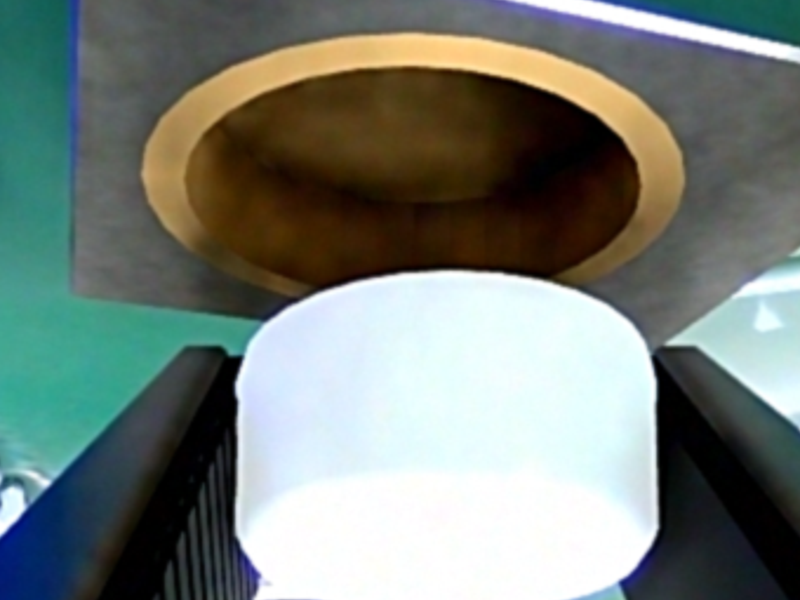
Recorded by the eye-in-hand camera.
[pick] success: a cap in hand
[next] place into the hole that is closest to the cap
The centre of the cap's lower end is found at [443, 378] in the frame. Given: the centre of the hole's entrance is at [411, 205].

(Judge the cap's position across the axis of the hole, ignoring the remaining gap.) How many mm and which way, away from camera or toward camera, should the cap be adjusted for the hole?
8 mm toward the camera.

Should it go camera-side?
Yes.

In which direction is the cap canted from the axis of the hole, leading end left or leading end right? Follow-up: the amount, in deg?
1° left

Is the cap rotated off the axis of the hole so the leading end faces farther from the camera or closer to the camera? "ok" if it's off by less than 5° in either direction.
Farther

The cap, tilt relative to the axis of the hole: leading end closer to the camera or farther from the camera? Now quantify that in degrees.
6° farther

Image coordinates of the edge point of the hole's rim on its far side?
[412, 299]

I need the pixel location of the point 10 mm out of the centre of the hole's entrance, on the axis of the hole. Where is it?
[408, 321]

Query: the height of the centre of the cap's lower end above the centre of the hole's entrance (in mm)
12

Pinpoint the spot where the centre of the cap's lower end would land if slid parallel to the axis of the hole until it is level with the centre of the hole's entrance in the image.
[445, 252]

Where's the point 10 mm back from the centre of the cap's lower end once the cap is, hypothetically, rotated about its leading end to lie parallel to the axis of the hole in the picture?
[441, 489]

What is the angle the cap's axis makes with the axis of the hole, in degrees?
6
